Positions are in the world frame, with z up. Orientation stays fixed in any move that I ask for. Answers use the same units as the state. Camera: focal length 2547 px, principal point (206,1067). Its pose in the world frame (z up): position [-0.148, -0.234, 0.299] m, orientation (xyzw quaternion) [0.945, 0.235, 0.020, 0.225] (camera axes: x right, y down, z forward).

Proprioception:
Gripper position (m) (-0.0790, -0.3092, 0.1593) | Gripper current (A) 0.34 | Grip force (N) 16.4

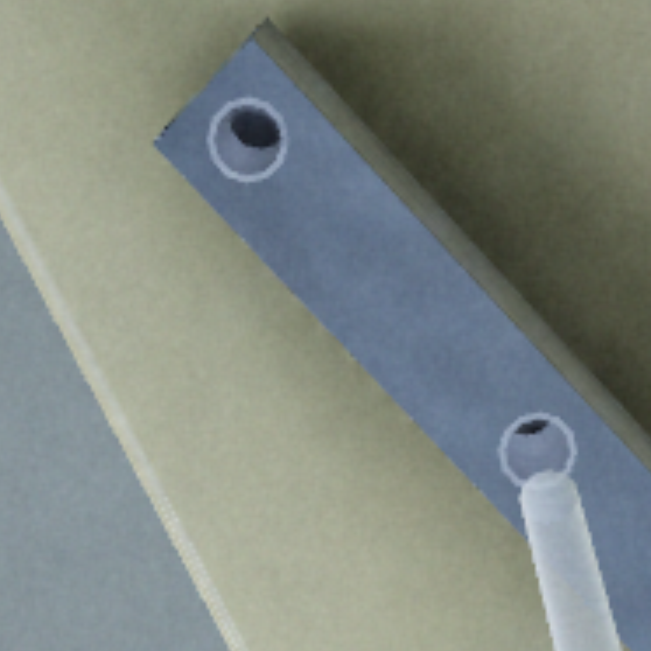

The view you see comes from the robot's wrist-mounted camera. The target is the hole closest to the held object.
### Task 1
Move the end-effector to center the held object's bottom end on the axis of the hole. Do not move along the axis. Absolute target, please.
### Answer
(-0.0815, -0.3066, 0.1593)
